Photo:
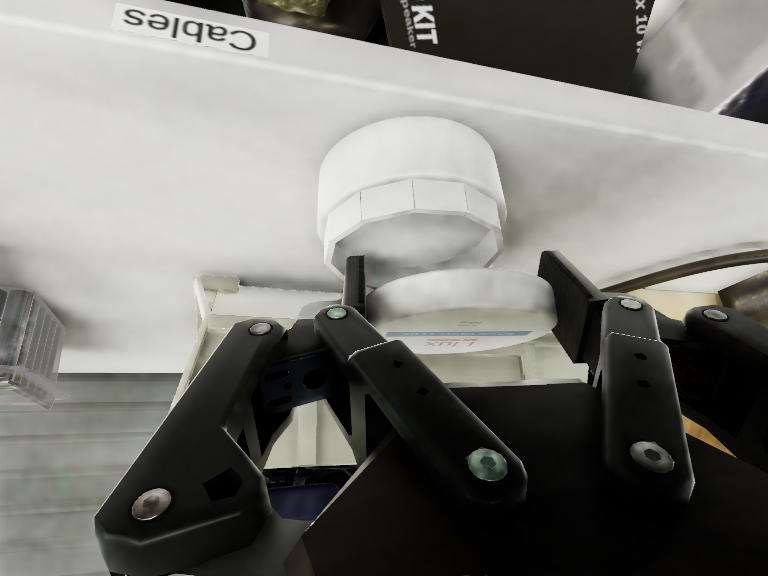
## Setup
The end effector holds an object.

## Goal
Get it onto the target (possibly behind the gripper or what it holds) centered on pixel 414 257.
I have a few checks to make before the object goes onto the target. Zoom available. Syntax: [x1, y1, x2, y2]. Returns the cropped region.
[270, 160, 650, 540]
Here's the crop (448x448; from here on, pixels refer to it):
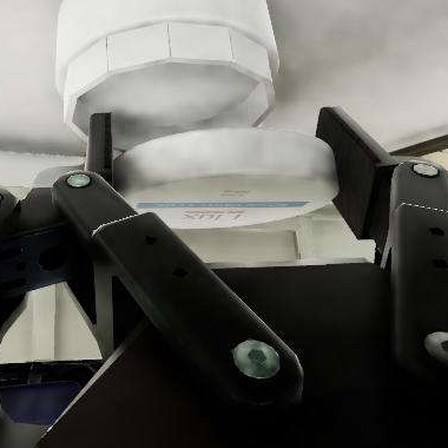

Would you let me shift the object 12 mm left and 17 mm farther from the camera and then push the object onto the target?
Not yet. That move goes the wrong way. Tilt the object's rear end 3° closer to the camera, pivoting on its leading end. Shift the object 12 mm left and 17 mm closer to the camera. Then slide it straight on.

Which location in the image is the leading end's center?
x=217, y=165

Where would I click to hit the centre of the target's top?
x=170, y=114

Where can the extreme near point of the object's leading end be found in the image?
x=218, y=125

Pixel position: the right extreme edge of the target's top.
x=277, y=102

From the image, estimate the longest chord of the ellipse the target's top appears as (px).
212 px

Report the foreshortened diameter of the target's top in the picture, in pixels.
94 px

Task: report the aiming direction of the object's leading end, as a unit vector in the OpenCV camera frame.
[-0.04, -0.94, 0.33]

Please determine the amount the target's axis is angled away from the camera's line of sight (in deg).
64°

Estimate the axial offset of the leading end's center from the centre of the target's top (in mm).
10 mm

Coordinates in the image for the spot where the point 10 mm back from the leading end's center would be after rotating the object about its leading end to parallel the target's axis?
x=221, y=198

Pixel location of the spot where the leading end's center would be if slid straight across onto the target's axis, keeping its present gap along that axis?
x=173, y=147

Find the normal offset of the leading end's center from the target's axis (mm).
21 mm

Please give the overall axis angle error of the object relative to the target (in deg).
4°
